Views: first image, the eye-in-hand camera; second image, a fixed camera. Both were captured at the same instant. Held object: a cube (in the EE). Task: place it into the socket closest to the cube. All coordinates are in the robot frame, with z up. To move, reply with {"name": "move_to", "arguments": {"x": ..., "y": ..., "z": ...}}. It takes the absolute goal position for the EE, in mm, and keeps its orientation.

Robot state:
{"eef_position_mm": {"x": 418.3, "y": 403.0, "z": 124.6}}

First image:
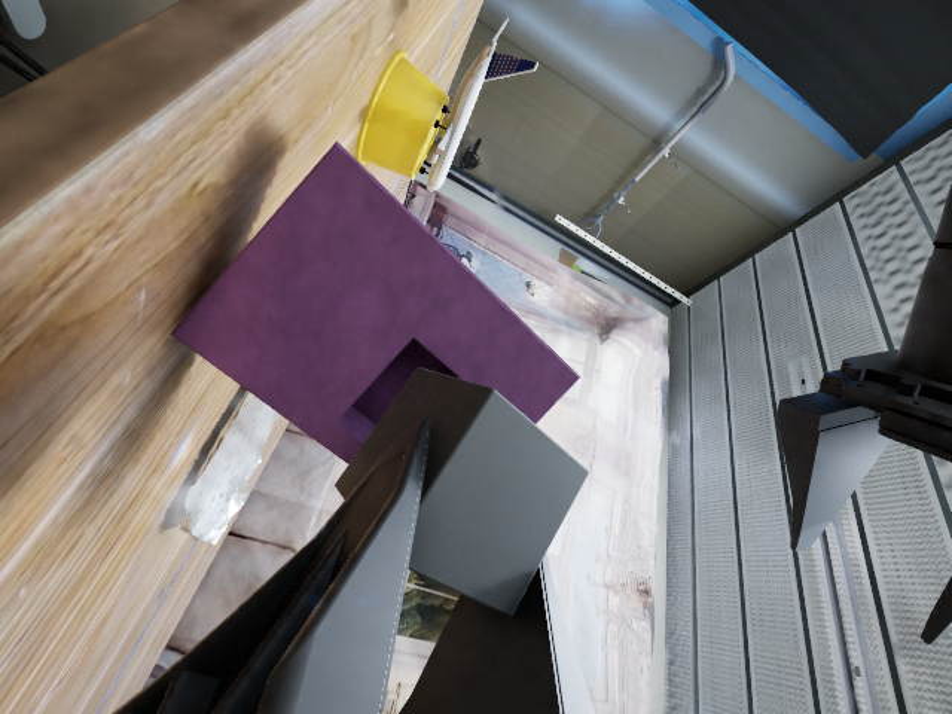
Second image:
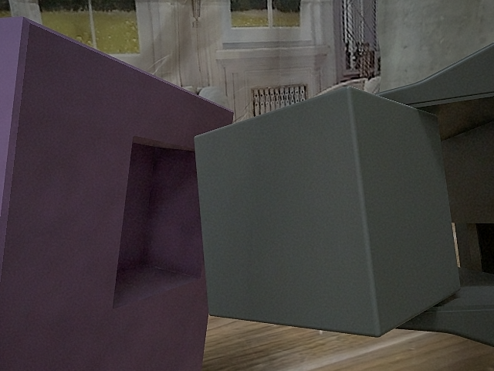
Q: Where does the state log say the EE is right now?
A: {"x": 418.3, "y": 403.0, "z": 124.6}

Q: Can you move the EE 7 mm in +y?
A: {"name": "move_to", "arguments": {"x": 418.3, "y": 410.0, "z": 124.6}}
